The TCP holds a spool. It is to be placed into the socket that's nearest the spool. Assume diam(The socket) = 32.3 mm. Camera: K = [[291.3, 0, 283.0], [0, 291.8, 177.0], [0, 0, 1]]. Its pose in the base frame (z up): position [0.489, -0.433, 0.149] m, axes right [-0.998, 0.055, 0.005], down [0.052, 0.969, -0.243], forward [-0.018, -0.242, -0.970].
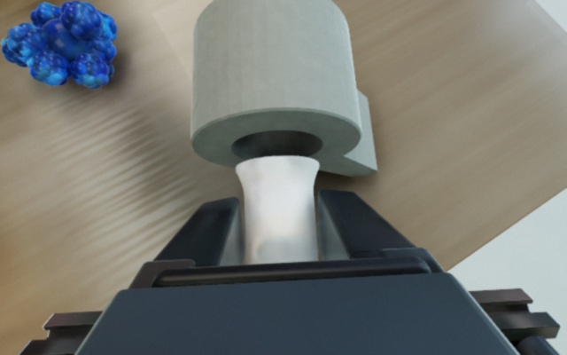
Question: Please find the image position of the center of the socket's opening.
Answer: (277, 148)
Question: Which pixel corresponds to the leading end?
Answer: (277, 166)
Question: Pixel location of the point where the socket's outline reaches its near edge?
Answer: (276, 130)
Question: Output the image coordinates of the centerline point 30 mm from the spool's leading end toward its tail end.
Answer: (281, 253)
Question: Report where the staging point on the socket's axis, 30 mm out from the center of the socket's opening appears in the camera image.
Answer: (281, 234)
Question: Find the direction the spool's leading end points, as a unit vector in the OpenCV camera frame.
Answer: [-0.05, -0.98, 0.18]
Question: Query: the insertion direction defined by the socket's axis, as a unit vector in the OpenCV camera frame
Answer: [-0.06, -0.97, 0.24]
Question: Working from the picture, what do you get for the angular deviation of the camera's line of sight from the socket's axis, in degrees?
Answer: 70°
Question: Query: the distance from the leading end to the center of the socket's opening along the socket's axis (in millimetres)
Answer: 5.9 mm
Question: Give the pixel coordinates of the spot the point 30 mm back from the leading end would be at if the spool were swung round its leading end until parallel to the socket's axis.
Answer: (282, 253)
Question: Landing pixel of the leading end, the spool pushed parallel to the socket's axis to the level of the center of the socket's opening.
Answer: (276, 150)
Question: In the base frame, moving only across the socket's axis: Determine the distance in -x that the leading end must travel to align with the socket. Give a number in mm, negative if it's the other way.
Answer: 0.2
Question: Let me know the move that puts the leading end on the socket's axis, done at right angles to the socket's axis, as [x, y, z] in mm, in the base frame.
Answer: [-0.2, 0.0, 1.8]
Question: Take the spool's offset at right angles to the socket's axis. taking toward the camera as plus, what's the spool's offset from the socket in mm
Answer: -1.8 mm
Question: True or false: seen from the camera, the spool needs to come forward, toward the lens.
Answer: True
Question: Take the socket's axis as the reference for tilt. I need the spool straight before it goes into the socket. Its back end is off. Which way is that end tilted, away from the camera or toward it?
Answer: Away from the camera.
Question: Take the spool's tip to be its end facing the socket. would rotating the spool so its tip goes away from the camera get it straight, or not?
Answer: yes
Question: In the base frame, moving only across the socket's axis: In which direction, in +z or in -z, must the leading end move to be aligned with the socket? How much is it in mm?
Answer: +z, 1.8 mm
